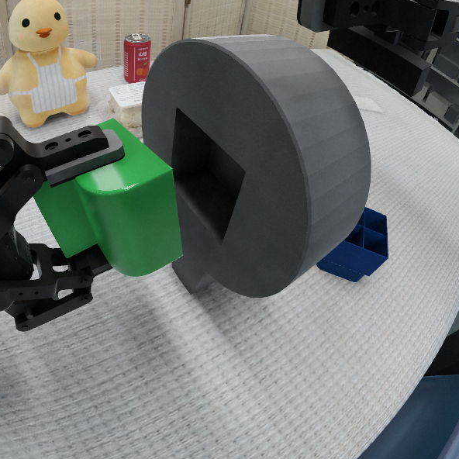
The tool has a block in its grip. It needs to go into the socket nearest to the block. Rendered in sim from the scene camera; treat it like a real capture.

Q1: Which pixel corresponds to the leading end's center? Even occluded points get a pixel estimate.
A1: (146, 186)

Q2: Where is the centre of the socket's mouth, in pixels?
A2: (199, 177)

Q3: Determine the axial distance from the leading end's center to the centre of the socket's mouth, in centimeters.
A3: 3.37

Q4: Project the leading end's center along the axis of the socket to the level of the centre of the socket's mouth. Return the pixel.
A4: (196, 168)

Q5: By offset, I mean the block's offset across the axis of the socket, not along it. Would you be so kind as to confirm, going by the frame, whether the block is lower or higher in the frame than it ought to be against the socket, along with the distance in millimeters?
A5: Higher, 6.1 mm

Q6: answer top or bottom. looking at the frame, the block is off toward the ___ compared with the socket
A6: top

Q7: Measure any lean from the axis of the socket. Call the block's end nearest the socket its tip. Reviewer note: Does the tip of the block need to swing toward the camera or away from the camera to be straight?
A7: The tip needs to swing 2° away from the camera.

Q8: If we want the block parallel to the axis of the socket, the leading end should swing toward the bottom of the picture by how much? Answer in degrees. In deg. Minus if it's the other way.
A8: 6

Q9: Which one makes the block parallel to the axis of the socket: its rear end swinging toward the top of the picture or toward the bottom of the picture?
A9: up

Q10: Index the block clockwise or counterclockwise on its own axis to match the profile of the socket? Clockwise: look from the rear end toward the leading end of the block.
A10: clockwise
